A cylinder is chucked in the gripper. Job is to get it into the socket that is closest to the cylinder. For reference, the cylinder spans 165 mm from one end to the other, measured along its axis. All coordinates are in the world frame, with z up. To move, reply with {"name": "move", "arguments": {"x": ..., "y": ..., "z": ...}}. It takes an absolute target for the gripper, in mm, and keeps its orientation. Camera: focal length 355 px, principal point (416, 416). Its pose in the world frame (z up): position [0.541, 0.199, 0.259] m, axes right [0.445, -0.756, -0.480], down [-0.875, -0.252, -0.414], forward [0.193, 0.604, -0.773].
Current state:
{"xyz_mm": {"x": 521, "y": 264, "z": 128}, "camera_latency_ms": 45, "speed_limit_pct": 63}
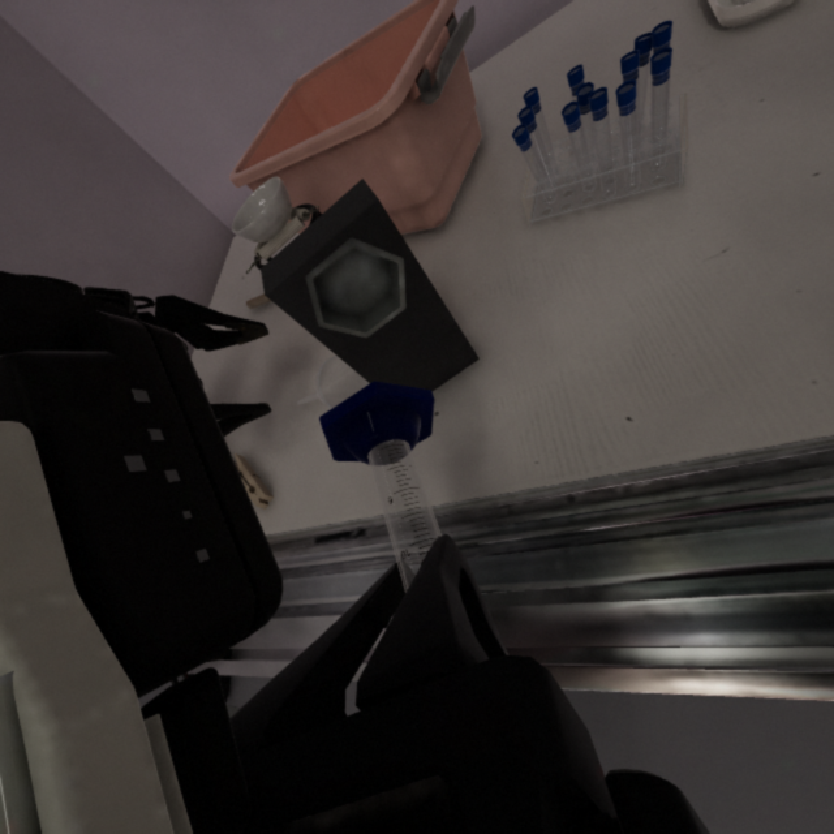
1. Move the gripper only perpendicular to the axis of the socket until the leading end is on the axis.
{"name": "move", "arguments": {"x": 534, "y": 254, "z": 121}}
